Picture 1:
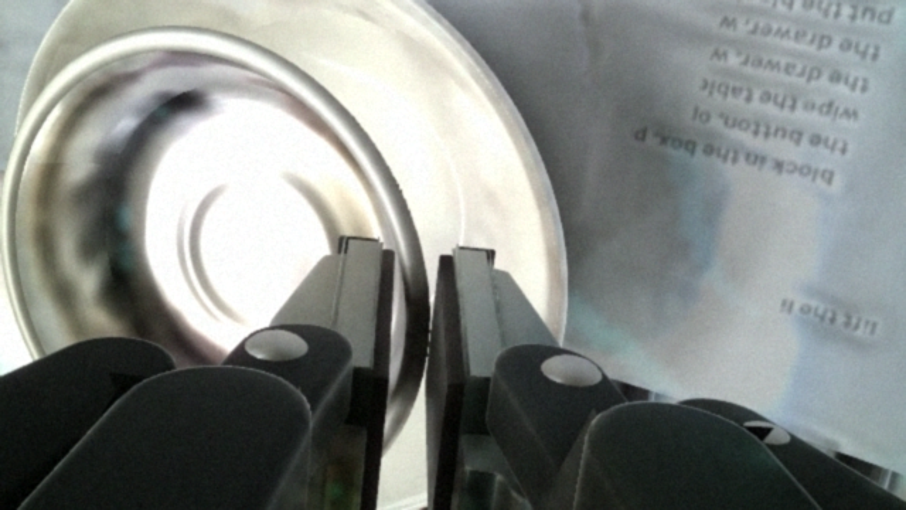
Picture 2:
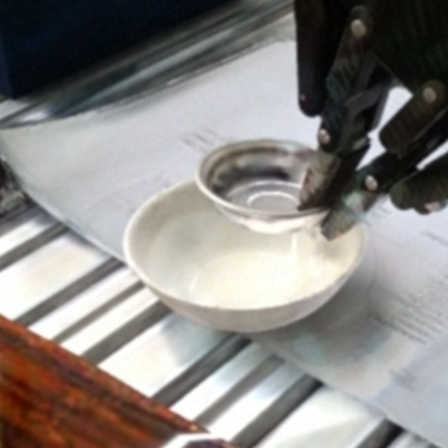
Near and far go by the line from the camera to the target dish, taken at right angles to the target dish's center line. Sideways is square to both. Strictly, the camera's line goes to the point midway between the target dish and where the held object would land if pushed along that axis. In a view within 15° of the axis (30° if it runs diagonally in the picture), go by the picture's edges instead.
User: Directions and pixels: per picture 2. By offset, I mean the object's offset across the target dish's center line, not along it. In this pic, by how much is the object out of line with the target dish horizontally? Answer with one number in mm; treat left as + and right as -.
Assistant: -12.1 mm

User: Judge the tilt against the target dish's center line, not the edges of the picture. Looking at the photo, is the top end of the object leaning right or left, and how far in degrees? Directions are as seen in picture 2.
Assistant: Right, 4°

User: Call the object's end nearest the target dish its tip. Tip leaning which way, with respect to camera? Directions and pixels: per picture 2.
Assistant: Toward the camera.

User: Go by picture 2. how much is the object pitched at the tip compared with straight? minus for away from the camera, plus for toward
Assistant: +4°

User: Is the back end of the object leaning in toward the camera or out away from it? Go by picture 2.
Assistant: away
